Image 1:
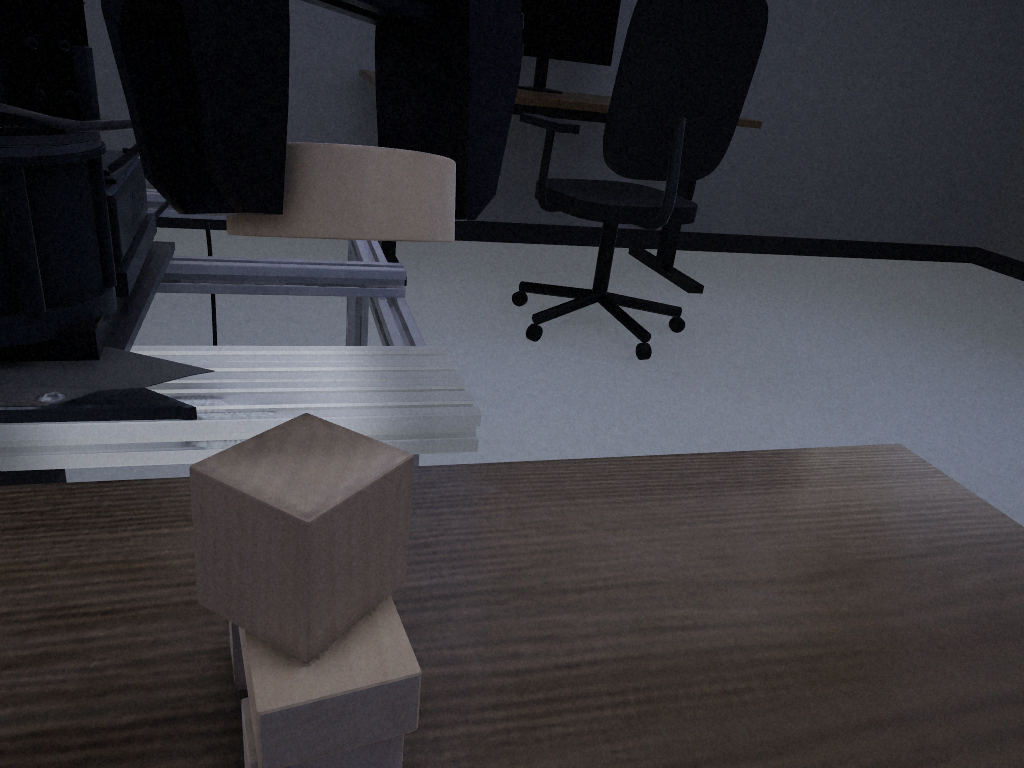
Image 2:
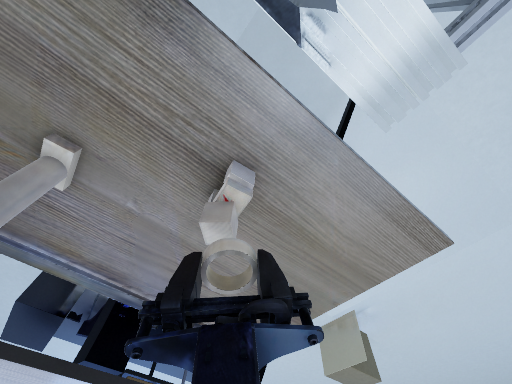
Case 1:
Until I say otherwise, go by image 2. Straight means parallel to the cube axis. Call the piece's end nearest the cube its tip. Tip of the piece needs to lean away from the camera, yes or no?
No
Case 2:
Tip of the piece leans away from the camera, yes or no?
Yes
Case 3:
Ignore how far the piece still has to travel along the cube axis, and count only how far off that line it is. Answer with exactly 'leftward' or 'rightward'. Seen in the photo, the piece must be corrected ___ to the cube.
leftward
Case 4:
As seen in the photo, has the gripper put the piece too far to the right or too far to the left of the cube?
It has put it too far to the right.
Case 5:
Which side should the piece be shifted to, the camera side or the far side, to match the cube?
The far side, 12.7 mm.
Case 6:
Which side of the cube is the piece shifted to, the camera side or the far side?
The camera side, 12.7 mm.
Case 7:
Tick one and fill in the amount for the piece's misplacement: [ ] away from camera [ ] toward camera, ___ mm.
Toward camera, 12.7 mm
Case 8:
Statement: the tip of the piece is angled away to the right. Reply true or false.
false
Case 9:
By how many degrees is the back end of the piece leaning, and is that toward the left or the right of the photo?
5°, toward the right.
